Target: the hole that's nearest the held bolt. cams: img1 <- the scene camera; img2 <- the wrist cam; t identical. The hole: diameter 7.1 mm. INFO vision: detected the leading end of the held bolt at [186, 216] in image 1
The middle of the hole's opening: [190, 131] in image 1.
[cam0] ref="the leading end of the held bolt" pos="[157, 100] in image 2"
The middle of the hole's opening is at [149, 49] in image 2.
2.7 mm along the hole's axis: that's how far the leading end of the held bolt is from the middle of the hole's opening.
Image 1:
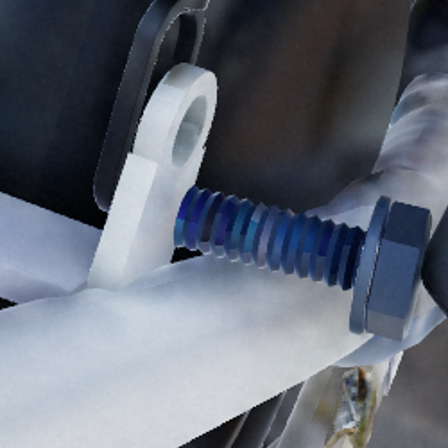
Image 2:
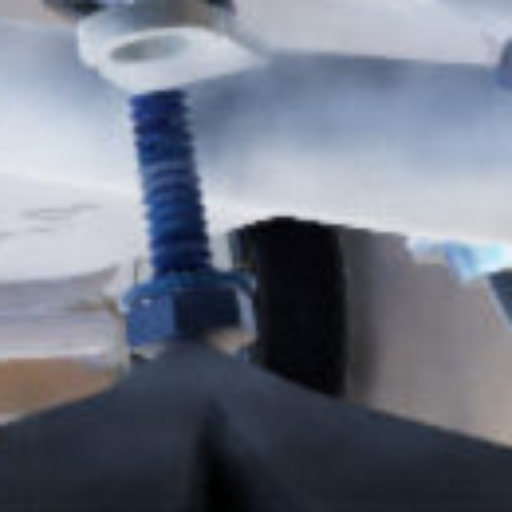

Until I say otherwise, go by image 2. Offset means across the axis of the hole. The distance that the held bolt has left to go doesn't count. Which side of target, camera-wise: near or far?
Far.

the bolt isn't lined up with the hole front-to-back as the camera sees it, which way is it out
back, away from the camera

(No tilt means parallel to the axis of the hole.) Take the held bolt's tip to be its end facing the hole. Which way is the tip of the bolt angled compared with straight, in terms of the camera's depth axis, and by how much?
Away from the camera, 4°

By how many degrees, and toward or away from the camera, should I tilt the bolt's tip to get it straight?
4 degrees, toward the camera.

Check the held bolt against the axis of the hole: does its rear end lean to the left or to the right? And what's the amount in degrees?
0°

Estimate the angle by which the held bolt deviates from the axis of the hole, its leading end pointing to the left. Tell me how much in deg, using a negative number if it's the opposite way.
0
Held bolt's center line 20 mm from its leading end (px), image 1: [398, 270]
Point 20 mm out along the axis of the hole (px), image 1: [390, 196]
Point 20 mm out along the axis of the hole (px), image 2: [185, 280]
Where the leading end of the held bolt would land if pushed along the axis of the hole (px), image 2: [153, 72]
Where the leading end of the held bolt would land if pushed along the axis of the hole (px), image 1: [159, 206]

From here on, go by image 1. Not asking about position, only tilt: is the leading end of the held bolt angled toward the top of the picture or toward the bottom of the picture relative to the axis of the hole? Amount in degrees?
Down, 4°
